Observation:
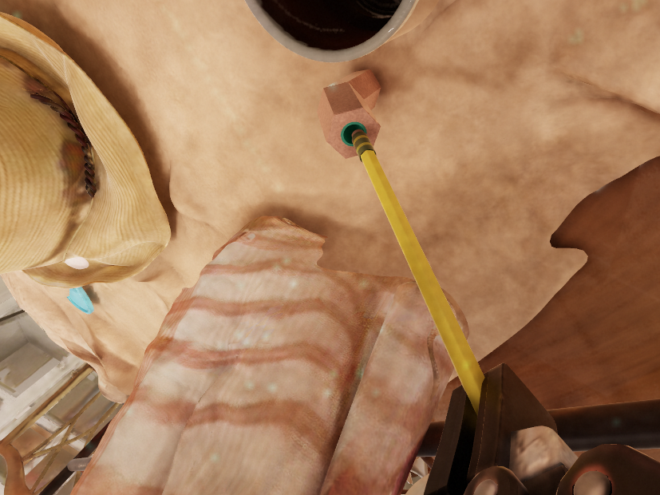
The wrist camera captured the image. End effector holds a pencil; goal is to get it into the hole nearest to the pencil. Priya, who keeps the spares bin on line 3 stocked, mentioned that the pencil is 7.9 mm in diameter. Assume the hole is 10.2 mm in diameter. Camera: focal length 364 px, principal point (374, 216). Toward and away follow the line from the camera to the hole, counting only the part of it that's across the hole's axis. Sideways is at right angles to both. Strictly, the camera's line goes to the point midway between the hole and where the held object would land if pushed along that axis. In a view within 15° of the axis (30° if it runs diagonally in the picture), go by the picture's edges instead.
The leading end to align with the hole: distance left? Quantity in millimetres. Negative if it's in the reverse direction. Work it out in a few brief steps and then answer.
Leading end at (357, 133), hole at (353, 134)
Gap along the axis ≈ 1.2 mm
Pushed straight in, it lands at (356, 132)
Its miss has a component of 3.5 px right
Scale that way ≈ 2.07 px/mm
Offset = 3.5 / 2.07 = 1.7 mm
Answer: 1.7
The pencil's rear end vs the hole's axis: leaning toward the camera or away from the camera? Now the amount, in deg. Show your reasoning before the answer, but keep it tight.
If it were straight, the pencil would be seen about 27° from end-on
It's seen about 39° from end-on
Its rear end leans 39 - 27 = 12° away from the camera, so its leading end points toward the camera
Answer: away, 12°
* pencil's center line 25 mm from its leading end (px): (372, 166)
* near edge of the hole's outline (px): (349, 125)
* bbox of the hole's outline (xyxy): [343, 124, 364, 144]
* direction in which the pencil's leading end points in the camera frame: [-0.30, -0.72, 0.63]
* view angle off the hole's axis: 27°
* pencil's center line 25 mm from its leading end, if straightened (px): (369, 158)
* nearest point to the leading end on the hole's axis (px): (354, 135)
